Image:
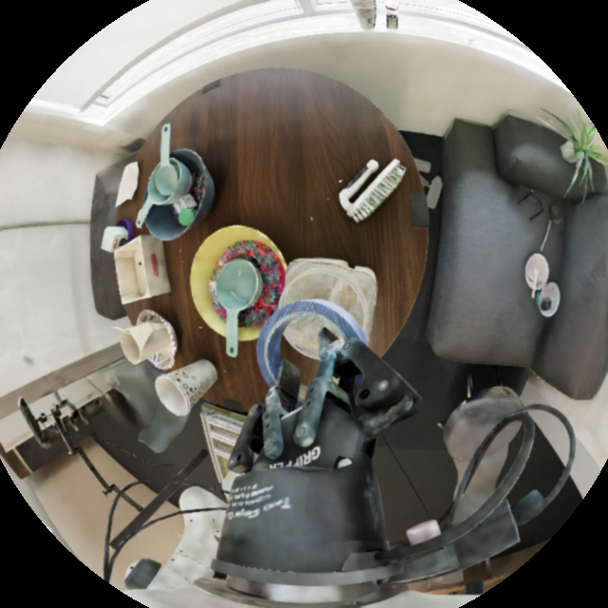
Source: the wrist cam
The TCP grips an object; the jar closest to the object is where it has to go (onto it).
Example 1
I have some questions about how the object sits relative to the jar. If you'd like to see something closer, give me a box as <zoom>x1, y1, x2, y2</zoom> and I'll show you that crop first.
<zoom>220, 220, 470, 470</zoom>
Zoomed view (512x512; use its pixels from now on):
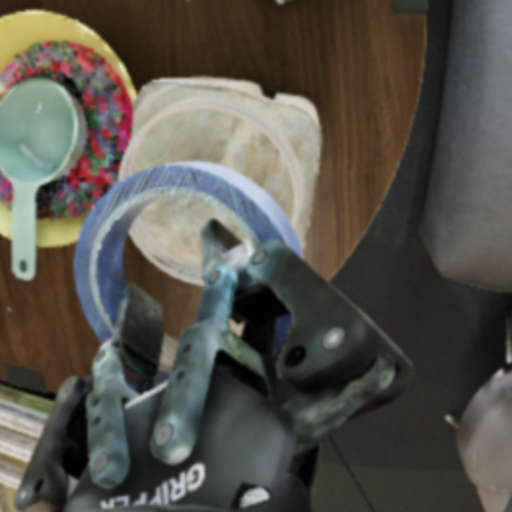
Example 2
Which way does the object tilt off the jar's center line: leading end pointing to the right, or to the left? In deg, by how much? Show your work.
Leading end at [195, 269]
20 mm back along its center line: [180, 282]
If it were straight, that would be at [184, 288]
The difference has a component of 4.8 px to the left
At about 2.34 px/mm, that's 4.8 / 2.34 = 2.1 mm
Its back end leans asin(2.1 / 20) = 6° that way, so its leading end points to the right
So: Right, 6°
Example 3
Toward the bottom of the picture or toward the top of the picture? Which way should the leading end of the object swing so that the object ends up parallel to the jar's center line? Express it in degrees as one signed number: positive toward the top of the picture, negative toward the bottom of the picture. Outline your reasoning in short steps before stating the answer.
Leading end at [195, 269]
20 mm back along its center line: [180, 282]
If it were straight, that would be at [184, 288]
The difference has a component of 4.9 px toward the top of the picture
At about 2.15 px/mm, that's 4.9 / 2.15 = 2.3 mm
Its back end leans asin(2.3 / 20) = 7° that way, so its leading end points toward the bottom of the picture
So: +7
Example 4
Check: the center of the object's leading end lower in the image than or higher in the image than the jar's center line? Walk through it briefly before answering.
Leading end at [195, 269], jar at [204, 199]
Gap along the axis ≈ 12.9 mm
Pushed straight on, it lands at [202, 259]
Its miss has a component of 60.0 px toward the bottom of the picture
Scale that way ≈ 2.02 px/mm
Offset = 60.0 / 2.02 = 29.7 mm
So: Lower
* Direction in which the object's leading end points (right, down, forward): [0.37, -0.08, 0.92]
